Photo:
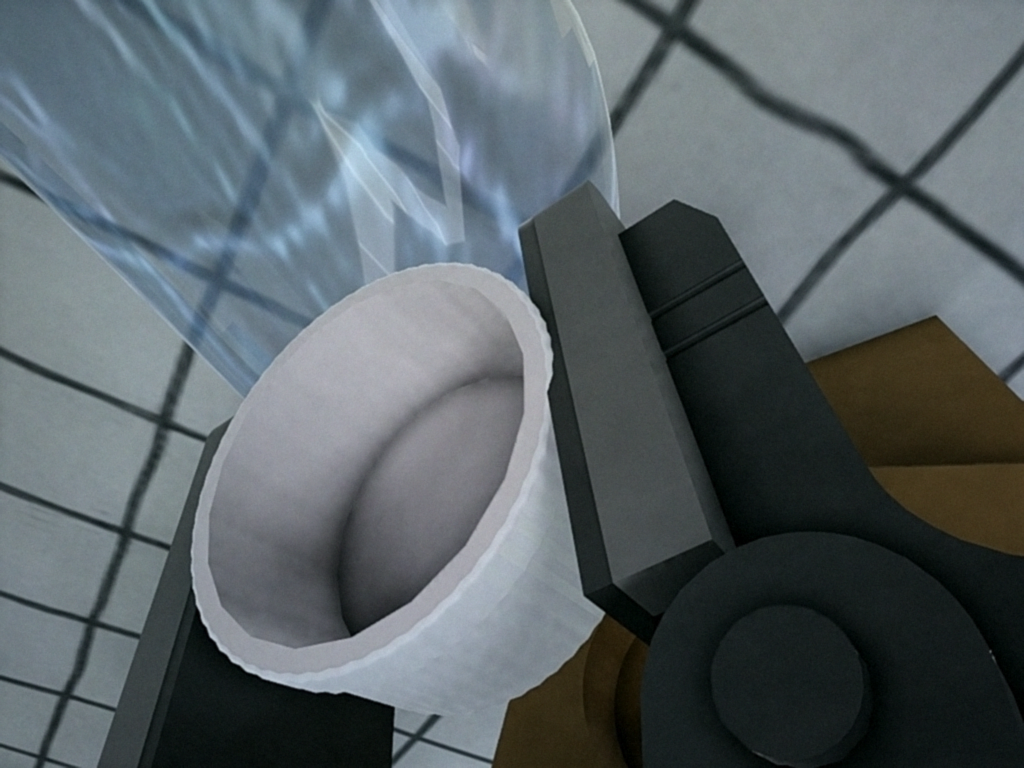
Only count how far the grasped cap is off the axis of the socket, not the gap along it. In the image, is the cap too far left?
Yes
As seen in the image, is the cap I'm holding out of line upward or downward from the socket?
downward
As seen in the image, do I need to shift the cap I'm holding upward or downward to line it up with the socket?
upward
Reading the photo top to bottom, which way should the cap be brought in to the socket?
Toward the top
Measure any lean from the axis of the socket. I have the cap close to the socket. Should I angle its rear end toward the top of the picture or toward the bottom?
Top
